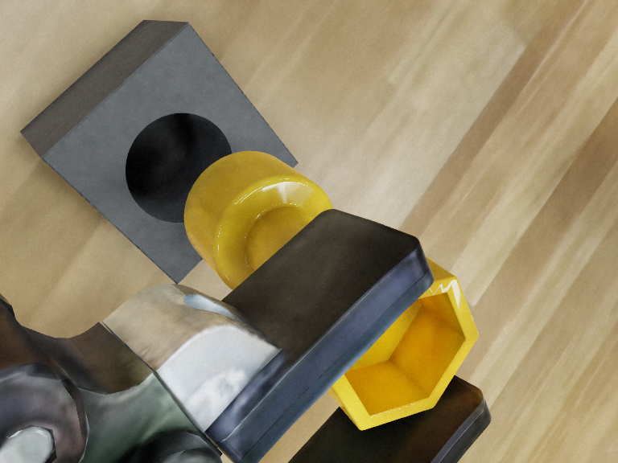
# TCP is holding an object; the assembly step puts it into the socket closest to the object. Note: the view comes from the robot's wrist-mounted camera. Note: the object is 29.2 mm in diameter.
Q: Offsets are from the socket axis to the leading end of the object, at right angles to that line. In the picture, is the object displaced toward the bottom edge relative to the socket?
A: Yes
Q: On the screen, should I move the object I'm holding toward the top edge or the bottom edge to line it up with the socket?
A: top
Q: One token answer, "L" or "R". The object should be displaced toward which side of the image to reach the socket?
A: L
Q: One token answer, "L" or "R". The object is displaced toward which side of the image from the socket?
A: R
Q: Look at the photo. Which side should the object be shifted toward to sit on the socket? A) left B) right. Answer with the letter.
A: A
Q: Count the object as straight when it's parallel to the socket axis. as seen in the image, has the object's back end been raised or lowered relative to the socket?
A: it's been lowered.
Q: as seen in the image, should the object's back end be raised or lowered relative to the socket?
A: it should be raised.
